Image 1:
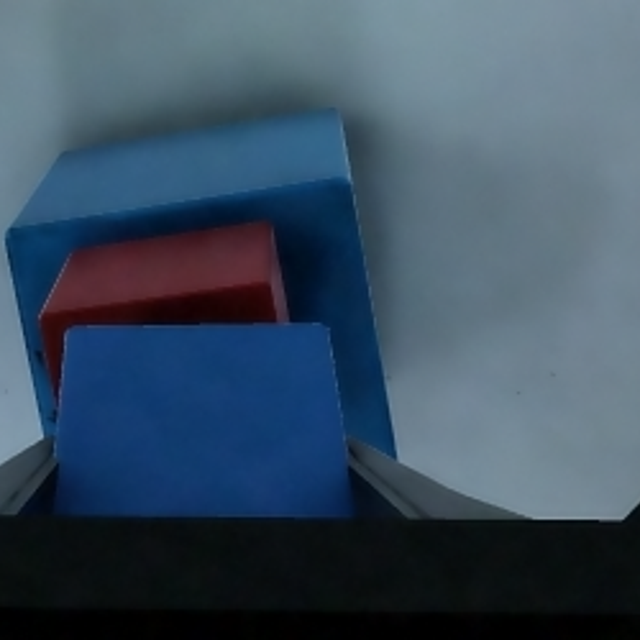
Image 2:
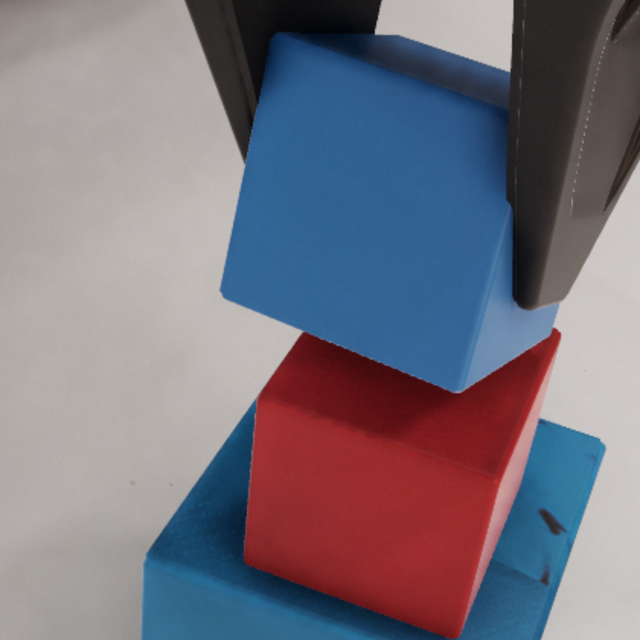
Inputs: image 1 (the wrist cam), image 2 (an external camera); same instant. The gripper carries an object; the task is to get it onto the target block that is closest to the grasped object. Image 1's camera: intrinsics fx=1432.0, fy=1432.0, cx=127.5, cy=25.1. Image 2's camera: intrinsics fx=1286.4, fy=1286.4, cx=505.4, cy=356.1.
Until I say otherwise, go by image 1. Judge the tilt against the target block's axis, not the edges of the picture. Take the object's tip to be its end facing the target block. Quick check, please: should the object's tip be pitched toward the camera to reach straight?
No
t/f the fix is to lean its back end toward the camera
true
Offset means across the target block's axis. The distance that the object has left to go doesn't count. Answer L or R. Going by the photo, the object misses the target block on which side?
R
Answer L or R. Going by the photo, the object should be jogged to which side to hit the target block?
L
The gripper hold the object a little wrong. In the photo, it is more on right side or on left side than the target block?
Right side
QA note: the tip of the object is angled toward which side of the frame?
Left
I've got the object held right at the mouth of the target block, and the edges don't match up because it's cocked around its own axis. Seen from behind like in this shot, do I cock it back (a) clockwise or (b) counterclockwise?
b
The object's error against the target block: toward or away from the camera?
Toward
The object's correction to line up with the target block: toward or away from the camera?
Away
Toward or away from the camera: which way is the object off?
Toward the camera
